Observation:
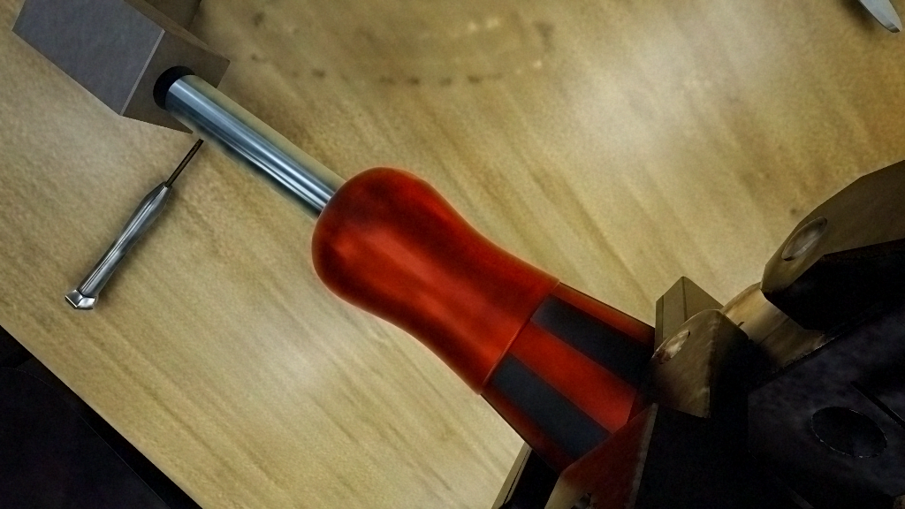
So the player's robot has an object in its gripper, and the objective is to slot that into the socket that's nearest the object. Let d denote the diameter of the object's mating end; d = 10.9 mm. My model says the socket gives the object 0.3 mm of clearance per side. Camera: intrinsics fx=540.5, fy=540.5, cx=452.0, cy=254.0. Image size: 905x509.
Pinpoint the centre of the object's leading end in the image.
(185, 96)
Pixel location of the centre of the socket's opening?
(175, 88)
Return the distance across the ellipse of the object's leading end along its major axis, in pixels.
47 px
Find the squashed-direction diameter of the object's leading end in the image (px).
37 px
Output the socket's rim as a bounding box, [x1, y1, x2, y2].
[153, 65, 197, 110]
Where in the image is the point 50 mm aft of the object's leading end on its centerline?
(351, 215)
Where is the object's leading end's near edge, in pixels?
(169, 84)
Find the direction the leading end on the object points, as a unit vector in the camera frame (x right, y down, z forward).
[-0.80, -0.56, 0.23]
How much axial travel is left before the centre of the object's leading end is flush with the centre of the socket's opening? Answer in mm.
5.3 mm
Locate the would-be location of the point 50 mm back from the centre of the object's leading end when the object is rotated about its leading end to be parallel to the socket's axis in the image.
(350, 218)
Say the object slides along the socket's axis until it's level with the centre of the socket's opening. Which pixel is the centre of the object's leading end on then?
(169, 84)
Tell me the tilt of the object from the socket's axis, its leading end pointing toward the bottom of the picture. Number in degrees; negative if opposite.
1
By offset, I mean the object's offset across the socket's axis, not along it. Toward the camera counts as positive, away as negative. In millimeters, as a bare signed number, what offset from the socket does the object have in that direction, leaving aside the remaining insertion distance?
2.2
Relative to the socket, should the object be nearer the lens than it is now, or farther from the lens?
Farther
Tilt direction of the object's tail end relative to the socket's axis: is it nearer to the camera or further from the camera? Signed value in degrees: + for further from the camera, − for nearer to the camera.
-1
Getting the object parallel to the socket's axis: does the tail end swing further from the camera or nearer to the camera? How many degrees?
further, 1 degree
